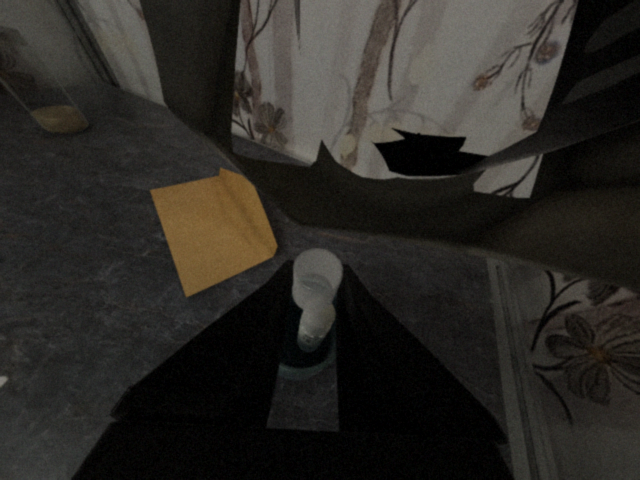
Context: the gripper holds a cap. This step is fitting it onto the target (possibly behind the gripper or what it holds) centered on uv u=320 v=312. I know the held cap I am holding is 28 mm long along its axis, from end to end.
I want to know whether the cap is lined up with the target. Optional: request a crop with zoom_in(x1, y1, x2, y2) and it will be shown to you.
zoom_in(280, 230, 380, 330)
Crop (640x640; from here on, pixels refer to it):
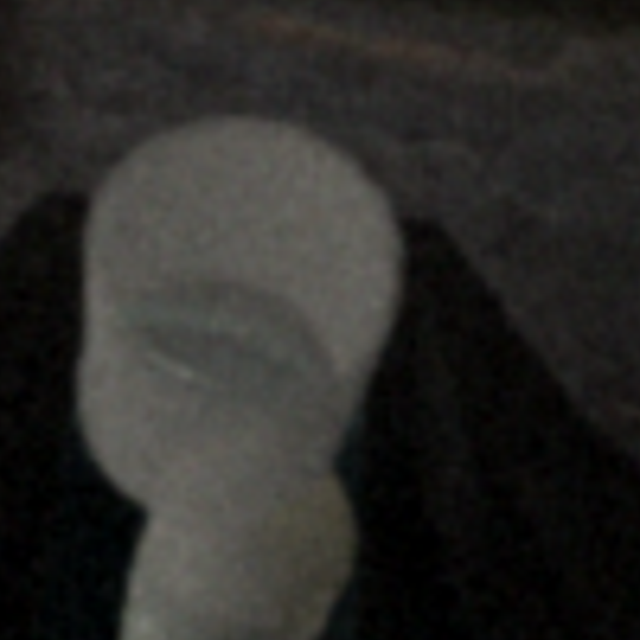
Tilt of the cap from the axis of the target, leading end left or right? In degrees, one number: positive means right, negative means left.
1
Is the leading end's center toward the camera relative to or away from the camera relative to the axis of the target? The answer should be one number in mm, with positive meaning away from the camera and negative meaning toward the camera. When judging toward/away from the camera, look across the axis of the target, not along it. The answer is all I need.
2.1
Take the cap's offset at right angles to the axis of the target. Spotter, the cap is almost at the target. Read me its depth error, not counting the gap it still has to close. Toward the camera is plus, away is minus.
-2.1 mm
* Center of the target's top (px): [256, 528]
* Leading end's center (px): [214, 391]
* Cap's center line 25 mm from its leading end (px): [243, 260]
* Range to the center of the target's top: 14.1 cm
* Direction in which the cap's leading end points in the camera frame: [-0.12, 0.62, 0.77]
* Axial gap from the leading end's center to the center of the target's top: 24.1 mm
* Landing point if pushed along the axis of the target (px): [190, 483]
